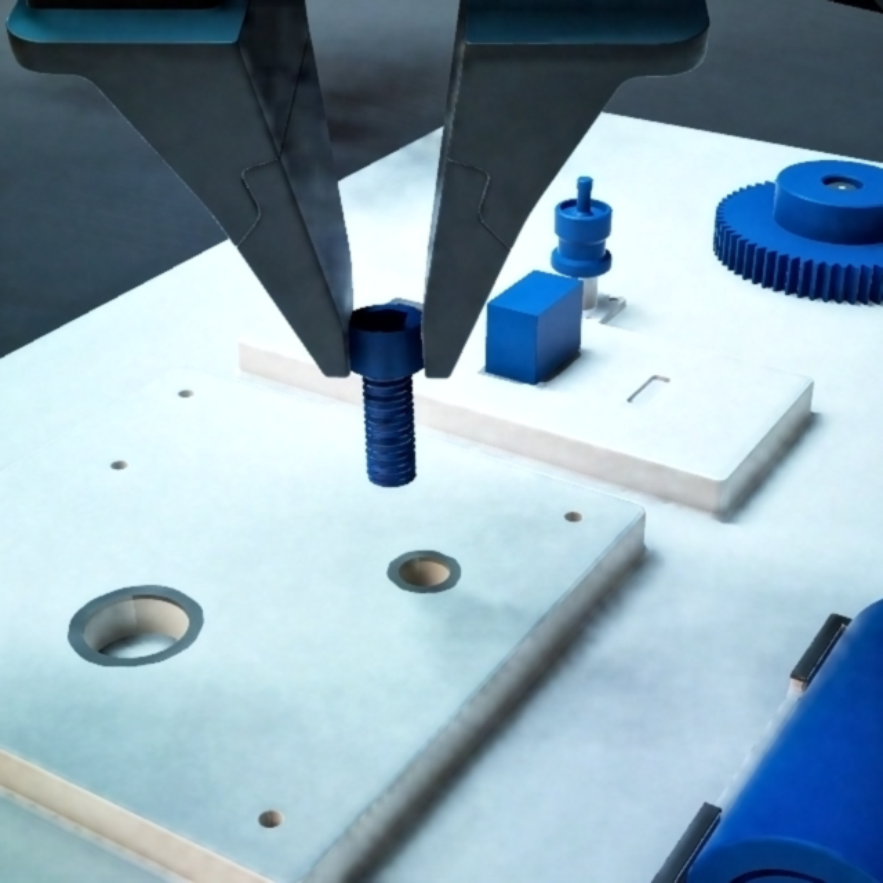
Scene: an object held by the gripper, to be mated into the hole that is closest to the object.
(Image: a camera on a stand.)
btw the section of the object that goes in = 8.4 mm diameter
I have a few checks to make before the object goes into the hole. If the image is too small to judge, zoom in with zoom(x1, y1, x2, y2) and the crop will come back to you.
zoom(170, 230, 540, 600)
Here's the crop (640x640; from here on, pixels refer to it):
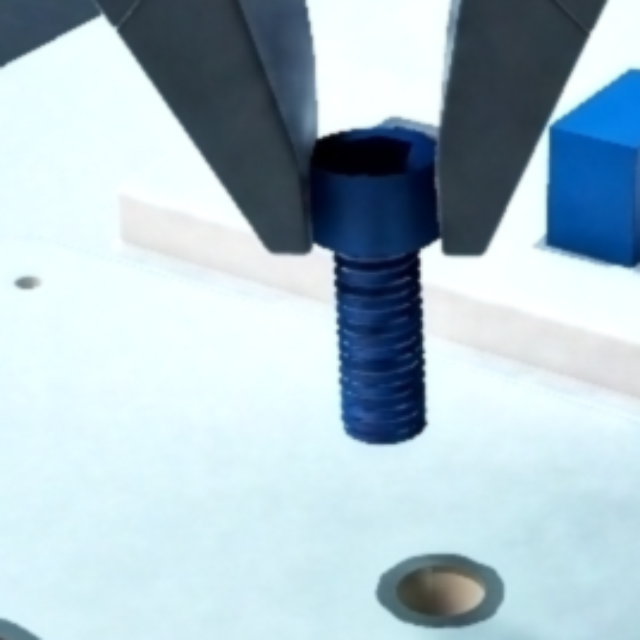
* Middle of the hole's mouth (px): [440, 590]
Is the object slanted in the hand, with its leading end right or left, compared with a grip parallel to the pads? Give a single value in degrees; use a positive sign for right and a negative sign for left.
1
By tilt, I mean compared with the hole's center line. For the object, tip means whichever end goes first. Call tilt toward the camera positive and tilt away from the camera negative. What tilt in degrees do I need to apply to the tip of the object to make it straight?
-5°
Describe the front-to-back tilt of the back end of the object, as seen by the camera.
Leaning away from the camera
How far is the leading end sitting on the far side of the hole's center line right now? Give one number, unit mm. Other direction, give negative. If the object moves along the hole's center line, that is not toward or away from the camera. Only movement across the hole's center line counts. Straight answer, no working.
0.6
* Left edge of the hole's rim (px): [395, 591]
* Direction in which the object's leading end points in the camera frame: [0.02, 0.90, 0.43]
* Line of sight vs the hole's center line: 55°
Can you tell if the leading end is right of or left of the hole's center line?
Left
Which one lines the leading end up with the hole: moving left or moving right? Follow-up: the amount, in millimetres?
Right, 5.3 mm
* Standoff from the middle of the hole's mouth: 18.8 mm
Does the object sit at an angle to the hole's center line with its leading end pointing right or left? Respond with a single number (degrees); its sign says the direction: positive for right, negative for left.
1
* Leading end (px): [384, 425]
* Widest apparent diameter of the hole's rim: 89 px
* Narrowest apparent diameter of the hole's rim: 50 px
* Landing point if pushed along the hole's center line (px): [387, 587]
